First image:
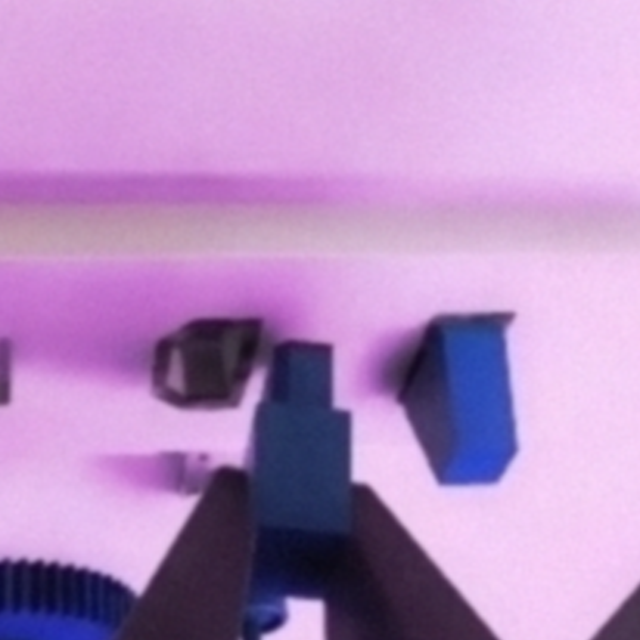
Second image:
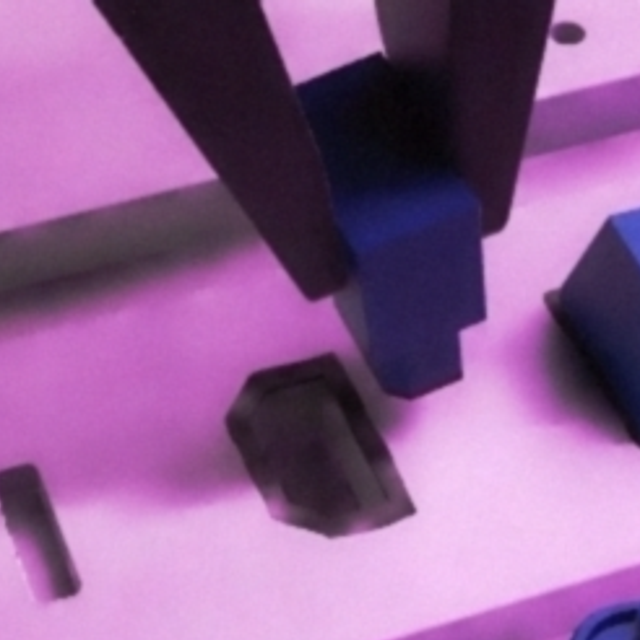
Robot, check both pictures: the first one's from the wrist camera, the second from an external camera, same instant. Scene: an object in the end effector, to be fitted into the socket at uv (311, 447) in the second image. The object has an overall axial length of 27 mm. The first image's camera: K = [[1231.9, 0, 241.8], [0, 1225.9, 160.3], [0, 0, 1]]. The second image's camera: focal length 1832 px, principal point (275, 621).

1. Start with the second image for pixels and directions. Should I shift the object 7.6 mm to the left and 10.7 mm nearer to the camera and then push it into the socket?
Not yet. Swing the object's tail end 7.8° to the right and 6.5° further from the camera, pivoting on its leading end. Then make that move, and slide it straight in.
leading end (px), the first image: (295, 373)
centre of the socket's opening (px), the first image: (203, 366)
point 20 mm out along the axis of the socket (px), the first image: (217, 497)
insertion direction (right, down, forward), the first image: [-0.12, -0.74, 0.66]
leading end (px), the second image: (393, 334)
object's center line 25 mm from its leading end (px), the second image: (370, 162)
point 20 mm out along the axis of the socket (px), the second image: (316, 305)
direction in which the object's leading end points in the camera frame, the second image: [0.14, 0.48, 0.87]
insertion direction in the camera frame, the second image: [0.00, 0.57, 0.82]
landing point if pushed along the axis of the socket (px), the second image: (390, 373)
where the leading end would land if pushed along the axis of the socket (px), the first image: (289, 338)
